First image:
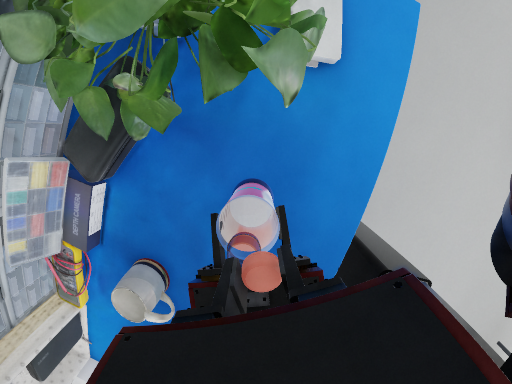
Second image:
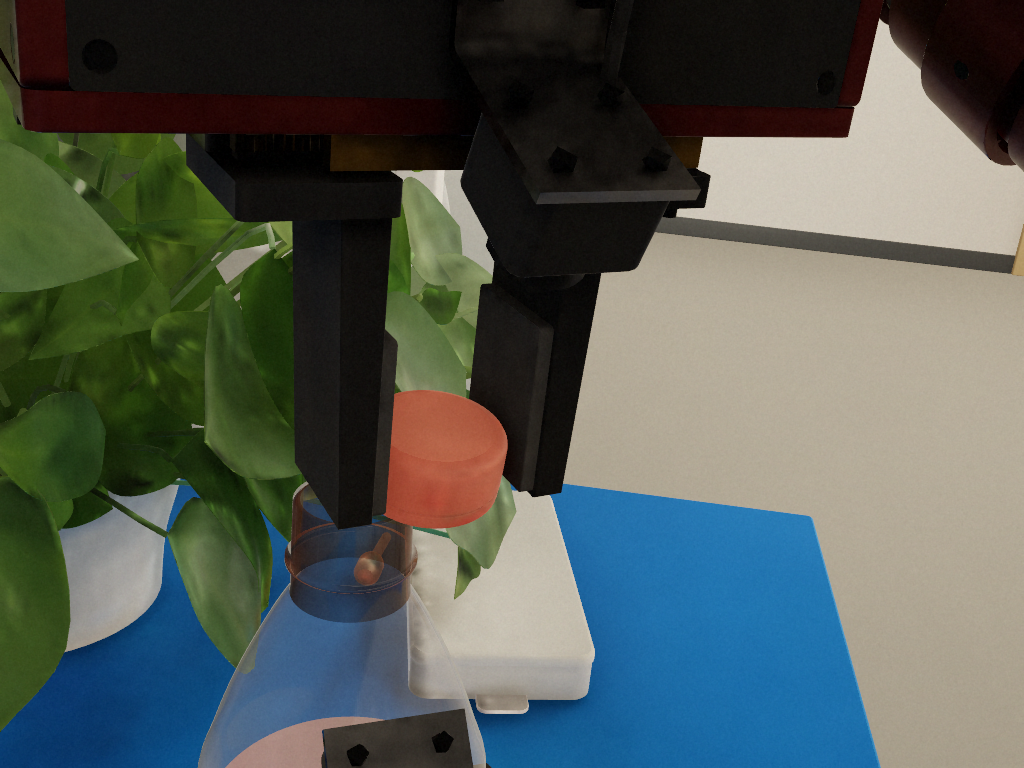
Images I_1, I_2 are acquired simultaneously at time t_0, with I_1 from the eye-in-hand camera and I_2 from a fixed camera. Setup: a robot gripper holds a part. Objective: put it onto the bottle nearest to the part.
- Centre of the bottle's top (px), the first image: (242, 257)
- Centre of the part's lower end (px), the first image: (261, 266)
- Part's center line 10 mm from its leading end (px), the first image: (262, 274)
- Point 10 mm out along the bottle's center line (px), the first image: (241, 263)
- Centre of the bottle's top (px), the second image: (353, 498)
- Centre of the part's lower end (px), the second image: (426, 484)
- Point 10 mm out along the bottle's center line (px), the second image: (355, 455)
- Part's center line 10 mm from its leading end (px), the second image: (433, 445)
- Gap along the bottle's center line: 5.6 mm
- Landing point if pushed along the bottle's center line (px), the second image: (425, 507)
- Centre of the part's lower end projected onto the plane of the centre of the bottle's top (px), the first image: (261, 262)
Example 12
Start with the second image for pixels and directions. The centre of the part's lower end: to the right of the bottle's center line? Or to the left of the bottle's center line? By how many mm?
15.0 mm right
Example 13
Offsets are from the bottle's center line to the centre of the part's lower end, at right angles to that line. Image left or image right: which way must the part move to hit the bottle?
Image left
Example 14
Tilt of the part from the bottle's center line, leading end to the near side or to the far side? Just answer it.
Far side
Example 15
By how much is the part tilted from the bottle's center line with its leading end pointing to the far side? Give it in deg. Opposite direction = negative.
+10
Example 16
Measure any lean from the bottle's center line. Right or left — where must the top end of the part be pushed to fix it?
It must be pushed to the left.
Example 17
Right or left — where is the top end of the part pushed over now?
It is pushed over to the right.
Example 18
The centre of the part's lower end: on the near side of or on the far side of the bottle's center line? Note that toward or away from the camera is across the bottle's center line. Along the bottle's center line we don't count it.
Near side
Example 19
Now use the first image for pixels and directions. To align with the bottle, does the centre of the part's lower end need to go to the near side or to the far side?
Near side
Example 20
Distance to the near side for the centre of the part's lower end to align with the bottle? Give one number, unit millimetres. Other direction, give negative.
+3.9
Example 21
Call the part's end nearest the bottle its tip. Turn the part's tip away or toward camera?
away
